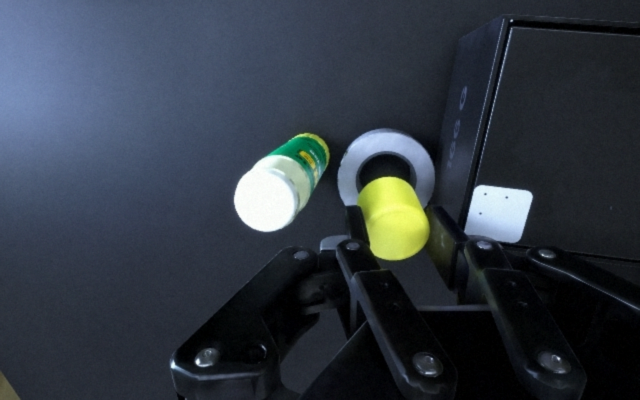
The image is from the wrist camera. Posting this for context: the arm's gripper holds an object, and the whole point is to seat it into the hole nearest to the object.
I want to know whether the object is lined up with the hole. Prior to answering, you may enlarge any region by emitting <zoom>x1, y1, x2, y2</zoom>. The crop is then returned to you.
<zoom>320, 130, 460, 270</zoom>
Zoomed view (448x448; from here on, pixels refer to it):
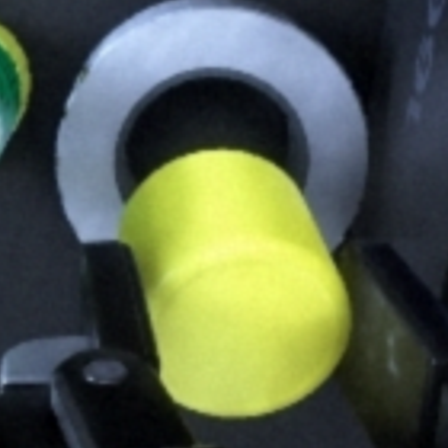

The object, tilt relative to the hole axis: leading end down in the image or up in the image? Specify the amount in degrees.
12 degrees up

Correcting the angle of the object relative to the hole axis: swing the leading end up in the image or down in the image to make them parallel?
Down

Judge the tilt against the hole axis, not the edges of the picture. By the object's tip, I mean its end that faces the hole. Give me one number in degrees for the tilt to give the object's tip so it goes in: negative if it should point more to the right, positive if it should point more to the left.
-7°

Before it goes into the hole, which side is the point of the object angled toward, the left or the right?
It's angled toward the left.

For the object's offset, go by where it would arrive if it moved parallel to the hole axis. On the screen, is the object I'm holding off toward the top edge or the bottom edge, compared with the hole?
bottom

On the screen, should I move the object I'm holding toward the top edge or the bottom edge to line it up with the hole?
top

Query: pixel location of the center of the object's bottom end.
[212, 235]

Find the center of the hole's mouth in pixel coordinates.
[210, 163]

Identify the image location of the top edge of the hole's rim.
[215, 76]

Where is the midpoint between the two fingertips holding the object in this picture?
[229, 299]

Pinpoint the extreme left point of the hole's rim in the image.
[123, 160]

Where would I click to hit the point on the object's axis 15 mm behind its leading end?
[228, 283]

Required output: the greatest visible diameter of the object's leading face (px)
192

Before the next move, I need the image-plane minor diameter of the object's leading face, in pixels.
162

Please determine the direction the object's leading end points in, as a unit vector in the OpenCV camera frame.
[0.01, -0.48, 0.88]

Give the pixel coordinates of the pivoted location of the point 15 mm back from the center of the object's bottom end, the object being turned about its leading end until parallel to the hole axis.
[217, 264]

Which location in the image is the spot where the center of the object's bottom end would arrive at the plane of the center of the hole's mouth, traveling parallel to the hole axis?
[202, 176]
